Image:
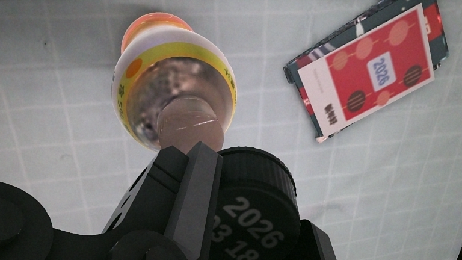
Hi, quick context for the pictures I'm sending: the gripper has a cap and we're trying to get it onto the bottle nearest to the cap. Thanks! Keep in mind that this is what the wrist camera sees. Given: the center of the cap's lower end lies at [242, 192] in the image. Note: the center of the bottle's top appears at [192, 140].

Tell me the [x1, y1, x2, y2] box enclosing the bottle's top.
[160, 110, 224, 168]

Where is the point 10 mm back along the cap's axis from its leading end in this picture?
[242, 214]

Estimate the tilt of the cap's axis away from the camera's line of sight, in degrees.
34

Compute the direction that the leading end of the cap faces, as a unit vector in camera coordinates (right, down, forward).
[0.04, -0.41, 0.91]

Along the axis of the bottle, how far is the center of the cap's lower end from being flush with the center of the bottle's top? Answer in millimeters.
38.8 mm

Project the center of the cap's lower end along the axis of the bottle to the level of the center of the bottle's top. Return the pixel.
[215, 137]

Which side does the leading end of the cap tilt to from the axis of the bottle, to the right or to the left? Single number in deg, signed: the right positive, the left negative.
+15

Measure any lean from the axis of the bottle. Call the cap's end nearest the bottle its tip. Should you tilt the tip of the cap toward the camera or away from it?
toward

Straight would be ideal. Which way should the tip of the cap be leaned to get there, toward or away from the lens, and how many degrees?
Toward the lens, 5°
